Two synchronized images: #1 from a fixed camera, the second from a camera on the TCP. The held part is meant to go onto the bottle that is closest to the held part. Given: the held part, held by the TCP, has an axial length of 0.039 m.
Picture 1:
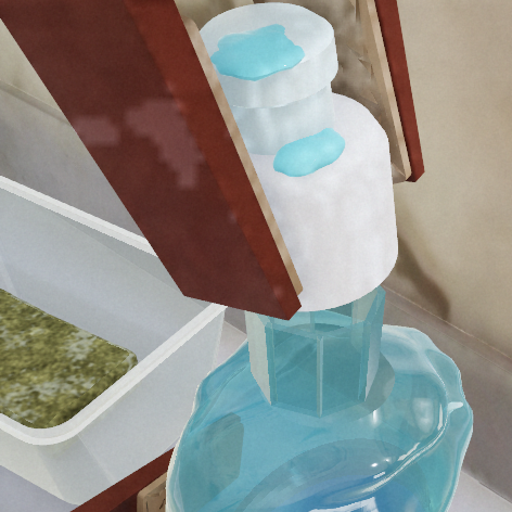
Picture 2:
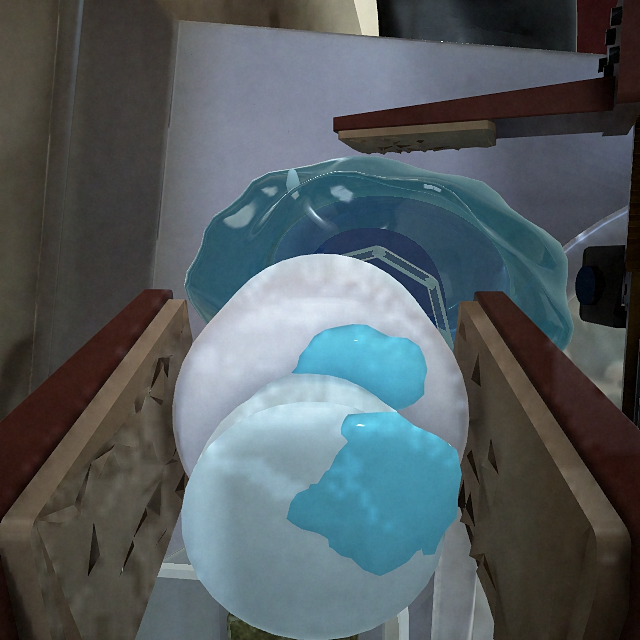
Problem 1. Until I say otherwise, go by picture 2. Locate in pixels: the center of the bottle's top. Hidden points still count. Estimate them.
(362,335)
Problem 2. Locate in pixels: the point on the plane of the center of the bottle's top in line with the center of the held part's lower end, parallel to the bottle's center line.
(327,361)
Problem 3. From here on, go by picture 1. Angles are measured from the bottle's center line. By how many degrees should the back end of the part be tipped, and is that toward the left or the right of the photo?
9°, toward the right.
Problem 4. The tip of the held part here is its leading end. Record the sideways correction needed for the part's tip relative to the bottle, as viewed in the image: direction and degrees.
Left, 9°
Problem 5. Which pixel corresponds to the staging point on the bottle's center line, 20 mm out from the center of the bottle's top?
(315,192)
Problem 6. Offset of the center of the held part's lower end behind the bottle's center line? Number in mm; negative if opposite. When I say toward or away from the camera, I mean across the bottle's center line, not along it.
6.4
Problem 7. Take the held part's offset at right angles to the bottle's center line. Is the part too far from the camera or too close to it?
Too far from the camera, by 6.4 mm.
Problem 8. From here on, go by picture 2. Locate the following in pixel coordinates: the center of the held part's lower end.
(322,366)
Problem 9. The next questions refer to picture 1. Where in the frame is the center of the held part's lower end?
(313,252)
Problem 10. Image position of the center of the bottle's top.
(315,292)
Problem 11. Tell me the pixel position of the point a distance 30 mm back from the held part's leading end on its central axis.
(279,88)
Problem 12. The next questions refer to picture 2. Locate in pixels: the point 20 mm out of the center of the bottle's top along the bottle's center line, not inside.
(346,361)
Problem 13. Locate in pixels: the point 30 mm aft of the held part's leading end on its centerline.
(317,468)
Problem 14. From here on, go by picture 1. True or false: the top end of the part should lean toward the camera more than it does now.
False
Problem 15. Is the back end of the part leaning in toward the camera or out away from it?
toward
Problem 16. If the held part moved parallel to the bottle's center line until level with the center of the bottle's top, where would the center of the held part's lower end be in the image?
(314,270)
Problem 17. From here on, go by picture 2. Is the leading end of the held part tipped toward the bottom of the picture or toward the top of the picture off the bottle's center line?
Up
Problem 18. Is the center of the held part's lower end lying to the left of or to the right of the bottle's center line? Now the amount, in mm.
Left, 5.1 mm
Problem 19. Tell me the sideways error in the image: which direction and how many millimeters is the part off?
Left, 5.1 mm
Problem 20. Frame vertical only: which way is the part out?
Toward the bottom
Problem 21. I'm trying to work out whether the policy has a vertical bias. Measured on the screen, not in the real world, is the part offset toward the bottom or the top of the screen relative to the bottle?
Bottom
